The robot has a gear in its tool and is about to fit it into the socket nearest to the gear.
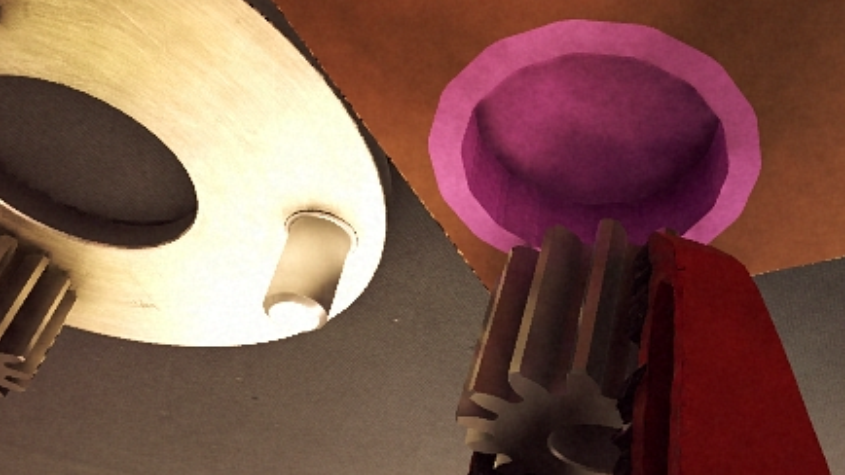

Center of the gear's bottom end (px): [625, 307]
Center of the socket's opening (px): [595, 169]
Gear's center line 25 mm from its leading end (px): [602, 449]
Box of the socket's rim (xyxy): [461, 53, 728, 258]
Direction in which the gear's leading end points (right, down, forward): [0.15, -0.80, 0.58]
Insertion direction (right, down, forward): [0.02, -0.78, 0.62]
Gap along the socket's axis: 2.4 cm
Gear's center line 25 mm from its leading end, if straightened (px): [625, 447]
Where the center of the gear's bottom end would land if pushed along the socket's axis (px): [625, 201]
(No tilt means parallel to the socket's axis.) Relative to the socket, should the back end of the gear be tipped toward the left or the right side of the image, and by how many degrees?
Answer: Toward the right side, 7 degrees
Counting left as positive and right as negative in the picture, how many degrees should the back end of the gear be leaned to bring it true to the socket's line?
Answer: -7°
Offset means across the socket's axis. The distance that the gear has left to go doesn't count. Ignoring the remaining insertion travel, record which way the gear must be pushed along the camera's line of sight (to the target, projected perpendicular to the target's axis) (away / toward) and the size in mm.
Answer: Toward, 7 mm
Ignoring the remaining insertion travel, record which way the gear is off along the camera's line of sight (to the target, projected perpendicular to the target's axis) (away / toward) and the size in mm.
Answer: Away, 7 mm
